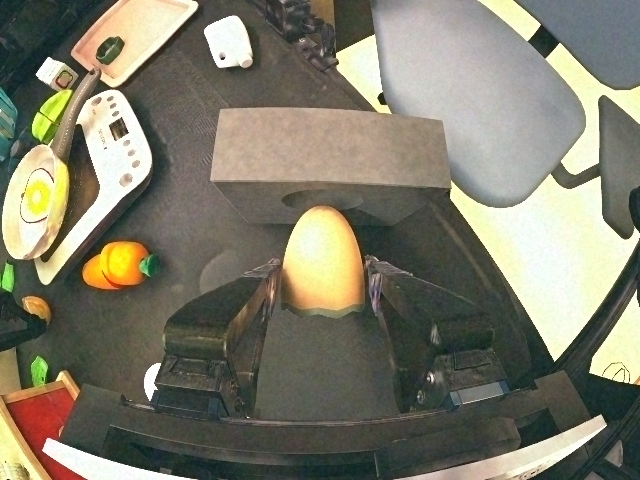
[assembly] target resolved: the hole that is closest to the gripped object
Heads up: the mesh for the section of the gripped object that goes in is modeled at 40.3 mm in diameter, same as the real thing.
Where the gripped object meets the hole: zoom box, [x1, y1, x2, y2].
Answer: [200, 150, 380, 330]
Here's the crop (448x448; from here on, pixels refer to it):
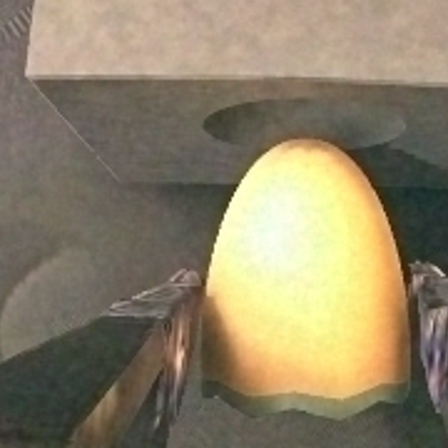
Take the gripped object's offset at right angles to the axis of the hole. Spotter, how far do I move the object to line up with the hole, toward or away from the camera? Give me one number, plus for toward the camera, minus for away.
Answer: -5.0 mm
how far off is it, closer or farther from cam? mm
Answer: closer, 5.0 mm
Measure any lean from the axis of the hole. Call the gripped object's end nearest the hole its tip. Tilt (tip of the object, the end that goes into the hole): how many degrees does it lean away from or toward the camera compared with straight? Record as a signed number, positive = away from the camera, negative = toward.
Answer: -10°
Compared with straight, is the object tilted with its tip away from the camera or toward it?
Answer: It's tilted with its tip toward the camera.
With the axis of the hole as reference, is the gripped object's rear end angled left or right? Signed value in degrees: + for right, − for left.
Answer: 1
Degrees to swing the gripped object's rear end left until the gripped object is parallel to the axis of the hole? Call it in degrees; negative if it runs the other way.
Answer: 1
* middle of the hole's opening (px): (303, 128)
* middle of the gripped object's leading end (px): (305, 138)
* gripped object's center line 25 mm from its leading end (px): (305, 263)
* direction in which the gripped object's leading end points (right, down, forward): [0.00, -1.00, -0.03]
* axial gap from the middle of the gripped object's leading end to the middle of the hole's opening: 3.5 mm
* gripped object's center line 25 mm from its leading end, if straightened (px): (304, 263)
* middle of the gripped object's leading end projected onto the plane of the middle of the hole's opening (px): (305, 122)
